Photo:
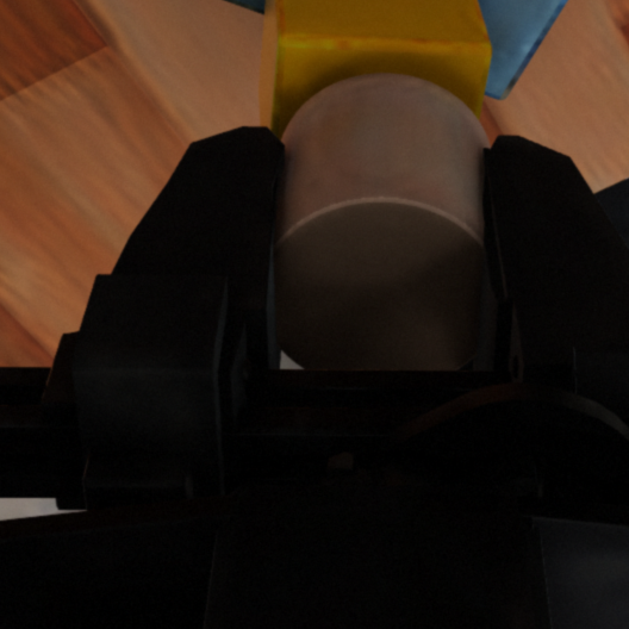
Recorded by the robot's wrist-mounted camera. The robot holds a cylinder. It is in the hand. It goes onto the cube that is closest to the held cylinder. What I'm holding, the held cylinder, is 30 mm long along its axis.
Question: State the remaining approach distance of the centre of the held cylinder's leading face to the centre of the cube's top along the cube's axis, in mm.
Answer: 8 mm

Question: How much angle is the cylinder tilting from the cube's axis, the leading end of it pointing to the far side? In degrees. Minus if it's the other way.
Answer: 5

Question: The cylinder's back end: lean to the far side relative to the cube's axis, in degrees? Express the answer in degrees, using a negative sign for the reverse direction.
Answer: -5

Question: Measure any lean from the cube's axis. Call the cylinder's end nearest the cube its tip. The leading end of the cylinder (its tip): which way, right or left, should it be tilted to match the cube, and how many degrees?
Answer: Left, 6°

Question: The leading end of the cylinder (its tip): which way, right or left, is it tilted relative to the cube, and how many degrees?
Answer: Right, 6°

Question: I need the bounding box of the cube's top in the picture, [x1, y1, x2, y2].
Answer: [263, 37, 495, 210]

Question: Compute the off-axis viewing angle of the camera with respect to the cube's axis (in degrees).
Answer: 36°

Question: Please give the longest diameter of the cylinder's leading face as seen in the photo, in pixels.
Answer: 214 px

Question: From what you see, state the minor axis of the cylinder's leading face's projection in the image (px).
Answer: 180 px

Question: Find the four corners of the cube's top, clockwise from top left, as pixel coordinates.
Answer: (278, 37), (495, 47), (464, 210), (263, 205)

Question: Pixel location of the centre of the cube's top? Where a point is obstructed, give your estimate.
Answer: (376, 129)

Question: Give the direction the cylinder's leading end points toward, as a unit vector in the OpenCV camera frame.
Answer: [-0.01, -0.55, 0.84]

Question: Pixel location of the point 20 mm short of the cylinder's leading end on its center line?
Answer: (384, 250)

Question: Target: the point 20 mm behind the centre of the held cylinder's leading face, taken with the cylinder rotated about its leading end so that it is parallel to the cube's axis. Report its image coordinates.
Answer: (402, 259)

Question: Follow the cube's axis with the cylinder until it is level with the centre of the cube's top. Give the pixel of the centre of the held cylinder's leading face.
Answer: (378, 129)
